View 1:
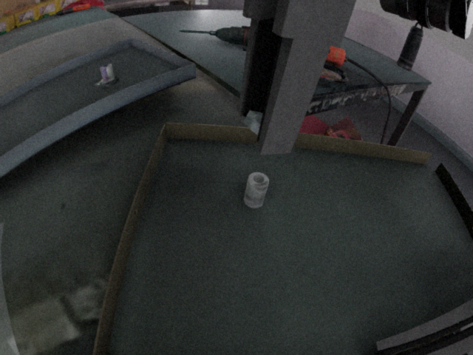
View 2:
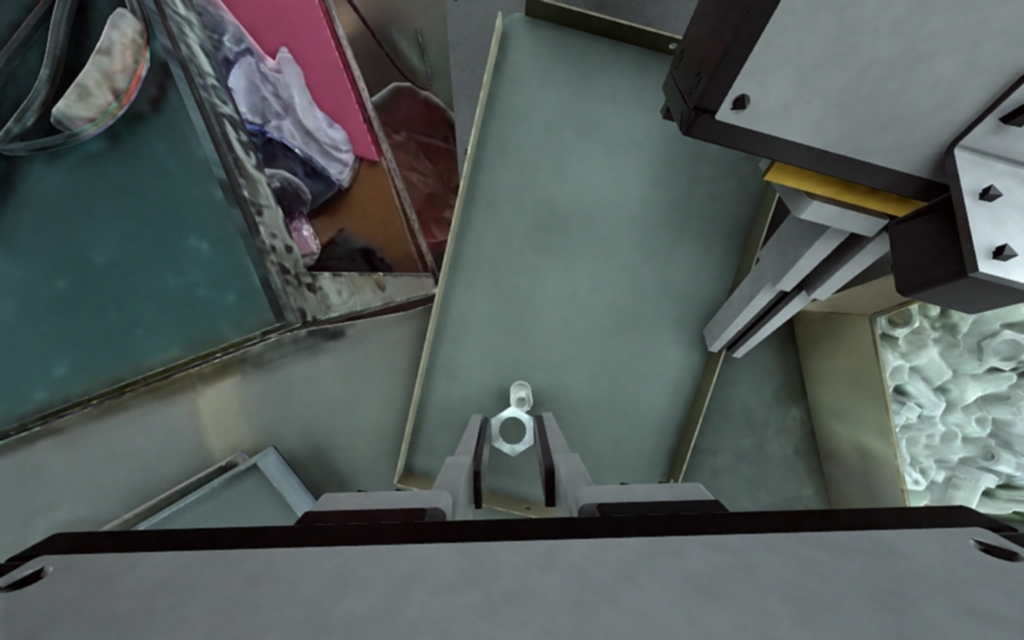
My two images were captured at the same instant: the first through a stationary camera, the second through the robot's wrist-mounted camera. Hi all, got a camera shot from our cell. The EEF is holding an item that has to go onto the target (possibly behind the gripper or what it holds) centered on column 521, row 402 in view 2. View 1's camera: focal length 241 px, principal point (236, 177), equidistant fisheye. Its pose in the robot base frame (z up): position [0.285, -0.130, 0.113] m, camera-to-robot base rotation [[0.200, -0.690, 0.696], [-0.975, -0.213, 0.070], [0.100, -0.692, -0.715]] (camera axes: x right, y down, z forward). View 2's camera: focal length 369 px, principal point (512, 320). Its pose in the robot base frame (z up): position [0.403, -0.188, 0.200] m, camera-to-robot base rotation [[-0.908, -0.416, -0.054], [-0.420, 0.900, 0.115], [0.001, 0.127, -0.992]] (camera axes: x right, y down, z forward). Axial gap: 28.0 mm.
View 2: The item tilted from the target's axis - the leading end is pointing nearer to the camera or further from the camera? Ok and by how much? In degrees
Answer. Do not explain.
further, 19°
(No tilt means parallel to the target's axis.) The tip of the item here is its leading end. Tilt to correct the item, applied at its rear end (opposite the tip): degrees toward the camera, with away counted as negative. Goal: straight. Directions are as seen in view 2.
-19°
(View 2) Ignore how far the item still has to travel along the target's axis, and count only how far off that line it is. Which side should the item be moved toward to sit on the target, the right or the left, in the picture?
right
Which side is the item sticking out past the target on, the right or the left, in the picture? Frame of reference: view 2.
left
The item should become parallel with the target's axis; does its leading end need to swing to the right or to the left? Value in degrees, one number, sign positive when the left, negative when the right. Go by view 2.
0
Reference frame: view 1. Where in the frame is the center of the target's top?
(258, 178)
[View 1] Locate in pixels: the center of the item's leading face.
(262, 128)
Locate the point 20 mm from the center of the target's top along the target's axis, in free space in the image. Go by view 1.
(266, 148)
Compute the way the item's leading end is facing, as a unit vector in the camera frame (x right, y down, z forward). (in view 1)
[-0.41, 0.70, 0.59]
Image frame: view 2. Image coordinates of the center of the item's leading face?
(512, 430)
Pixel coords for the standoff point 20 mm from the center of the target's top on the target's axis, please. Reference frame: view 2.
(522, 418)
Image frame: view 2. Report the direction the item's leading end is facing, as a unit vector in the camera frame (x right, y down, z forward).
[0.02, 0.21, 0.98]
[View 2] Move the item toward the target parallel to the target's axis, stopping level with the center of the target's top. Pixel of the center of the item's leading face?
(512, 406)
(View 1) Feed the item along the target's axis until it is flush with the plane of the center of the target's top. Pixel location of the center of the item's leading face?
(252, 173)
